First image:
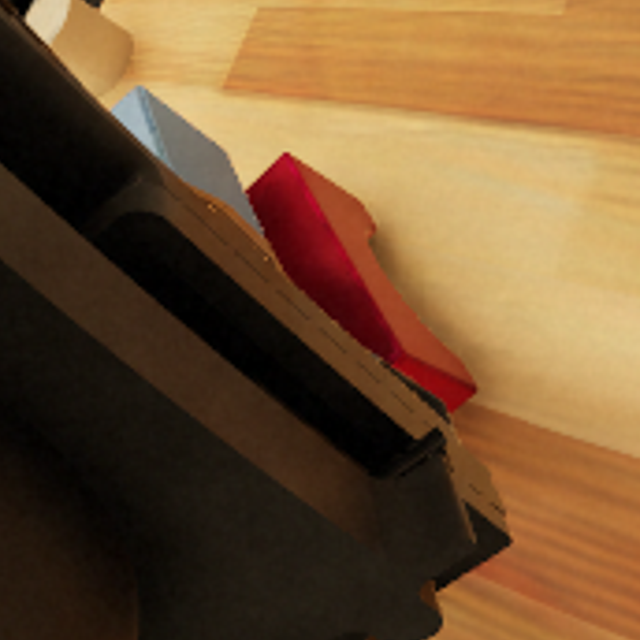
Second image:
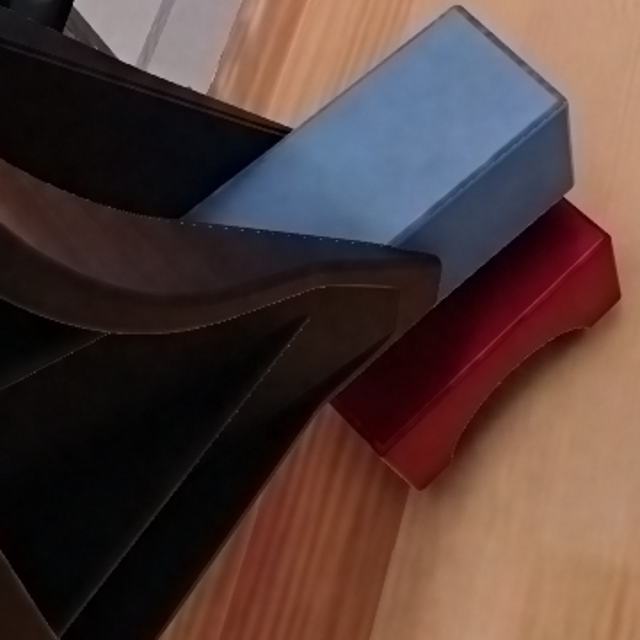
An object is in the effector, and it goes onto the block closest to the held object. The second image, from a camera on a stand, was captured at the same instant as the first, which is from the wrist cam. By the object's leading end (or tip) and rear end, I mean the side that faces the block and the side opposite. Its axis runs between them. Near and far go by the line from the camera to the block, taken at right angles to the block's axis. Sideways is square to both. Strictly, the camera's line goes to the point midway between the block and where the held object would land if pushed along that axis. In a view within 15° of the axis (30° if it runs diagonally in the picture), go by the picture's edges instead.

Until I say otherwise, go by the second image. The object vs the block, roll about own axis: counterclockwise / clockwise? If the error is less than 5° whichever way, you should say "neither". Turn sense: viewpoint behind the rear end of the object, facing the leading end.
neither
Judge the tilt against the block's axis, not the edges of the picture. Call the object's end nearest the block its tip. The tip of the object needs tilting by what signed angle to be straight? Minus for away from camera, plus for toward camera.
+3°
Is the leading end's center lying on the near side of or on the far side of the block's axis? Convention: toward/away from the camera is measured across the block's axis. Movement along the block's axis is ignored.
far side
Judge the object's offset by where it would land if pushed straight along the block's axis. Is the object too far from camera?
Yes
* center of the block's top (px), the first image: (285, 288)
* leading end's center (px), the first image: (218, 291)
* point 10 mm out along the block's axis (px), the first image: (253, 271)
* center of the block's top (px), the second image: (448, 294)
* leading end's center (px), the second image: (405, 241)
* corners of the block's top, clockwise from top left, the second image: (281, 353), (509, 147), (614, 235), (379, 458)
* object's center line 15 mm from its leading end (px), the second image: (387, 202)
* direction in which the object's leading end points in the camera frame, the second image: [0.07, 0.36, 0.93]
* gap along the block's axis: 13 mm
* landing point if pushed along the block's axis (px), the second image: (423, 271)
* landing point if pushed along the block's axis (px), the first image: (260, 311)
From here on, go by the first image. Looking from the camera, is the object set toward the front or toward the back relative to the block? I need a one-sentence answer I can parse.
It is set toward the back.
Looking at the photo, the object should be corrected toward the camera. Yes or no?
Yes
